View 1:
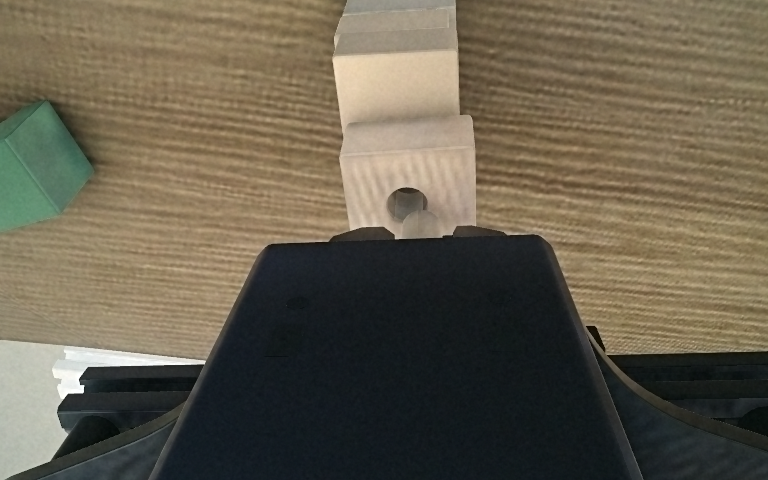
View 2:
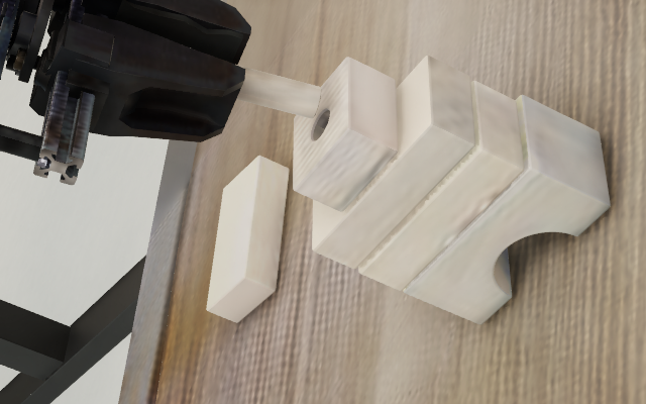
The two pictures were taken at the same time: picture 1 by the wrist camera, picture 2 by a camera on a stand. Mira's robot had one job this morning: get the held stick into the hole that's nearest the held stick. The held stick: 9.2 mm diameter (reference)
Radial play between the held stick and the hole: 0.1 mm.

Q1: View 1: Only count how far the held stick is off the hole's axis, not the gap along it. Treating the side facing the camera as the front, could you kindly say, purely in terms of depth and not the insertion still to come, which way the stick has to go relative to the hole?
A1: Toward the front
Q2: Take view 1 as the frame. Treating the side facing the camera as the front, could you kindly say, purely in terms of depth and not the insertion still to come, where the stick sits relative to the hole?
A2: Behind it
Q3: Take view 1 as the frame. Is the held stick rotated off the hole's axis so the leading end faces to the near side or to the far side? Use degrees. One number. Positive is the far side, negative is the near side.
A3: 15
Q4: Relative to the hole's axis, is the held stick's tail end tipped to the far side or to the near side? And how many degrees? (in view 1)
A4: 15 degrees to the near side
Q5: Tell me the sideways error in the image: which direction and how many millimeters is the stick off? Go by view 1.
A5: Right, 3.6 mm
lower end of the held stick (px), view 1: (421, 227)
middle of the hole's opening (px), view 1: (407, 206)
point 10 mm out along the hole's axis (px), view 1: (405, 231)
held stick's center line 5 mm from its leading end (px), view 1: (421, 235)
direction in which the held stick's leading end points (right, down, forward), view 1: [0.05, -0.37, 0.93]
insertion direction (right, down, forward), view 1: [0.06, -0.60, 0.80]
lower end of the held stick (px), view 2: (316, 102)
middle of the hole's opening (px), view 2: (319, 124)
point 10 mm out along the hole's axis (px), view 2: (289, 110)
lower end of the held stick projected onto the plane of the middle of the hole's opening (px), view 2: (327, 107)
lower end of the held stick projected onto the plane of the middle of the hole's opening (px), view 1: (421, 219)
